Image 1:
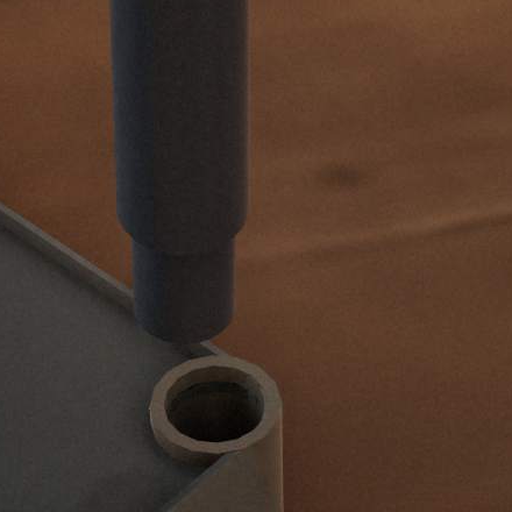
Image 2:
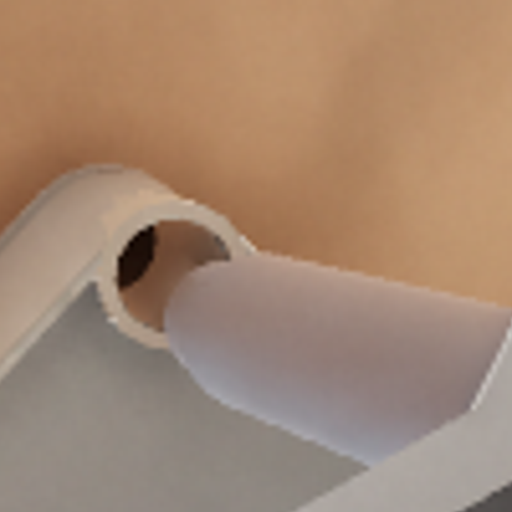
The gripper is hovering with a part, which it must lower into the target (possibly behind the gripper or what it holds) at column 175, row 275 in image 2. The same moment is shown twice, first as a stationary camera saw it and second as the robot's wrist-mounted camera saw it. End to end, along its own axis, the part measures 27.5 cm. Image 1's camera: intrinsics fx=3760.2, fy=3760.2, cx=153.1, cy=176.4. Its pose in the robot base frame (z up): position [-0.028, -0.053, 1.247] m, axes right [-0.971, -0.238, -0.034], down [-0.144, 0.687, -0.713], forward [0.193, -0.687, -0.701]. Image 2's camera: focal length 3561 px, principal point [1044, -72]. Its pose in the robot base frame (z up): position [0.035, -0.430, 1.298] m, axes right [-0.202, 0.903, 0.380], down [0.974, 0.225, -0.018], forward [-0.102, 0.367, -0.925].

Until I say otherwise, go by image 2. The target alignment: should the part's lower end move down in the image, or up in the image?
up
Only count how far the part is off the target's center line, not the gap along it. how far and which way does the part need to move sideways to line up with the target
2.0 mm left
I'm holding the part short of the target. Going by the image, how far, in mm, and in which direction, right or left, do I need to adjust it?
2.0 mm, left
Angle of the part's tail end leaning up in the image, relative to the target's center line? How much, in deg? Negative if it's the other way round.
1
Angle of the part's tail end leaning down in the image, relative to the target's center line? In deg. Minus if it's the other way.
-1
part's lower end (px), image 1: [184, 305]
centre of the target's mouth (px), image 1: [215, 403]
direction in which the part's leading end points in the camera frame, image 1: [0.02, 0.69, 0.73]
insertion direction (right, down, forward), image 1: [0.03, 0.71, 0.70]
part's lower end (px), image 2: [223, 319]
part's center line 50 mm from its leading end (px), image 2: [331, 354]
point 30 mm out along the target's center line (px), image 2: [220, 296]
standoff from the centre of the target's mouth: 2.02 cm
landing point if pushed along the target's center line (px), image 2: [193, 304]
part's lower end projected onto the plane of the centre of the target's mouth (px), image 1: [189, 415]
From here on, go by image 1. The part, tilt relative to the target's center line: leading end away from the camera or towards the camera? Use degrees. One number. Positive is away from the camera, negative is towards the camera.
2
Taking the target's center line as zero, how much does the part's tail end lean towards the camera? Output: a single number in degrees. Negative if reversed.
2
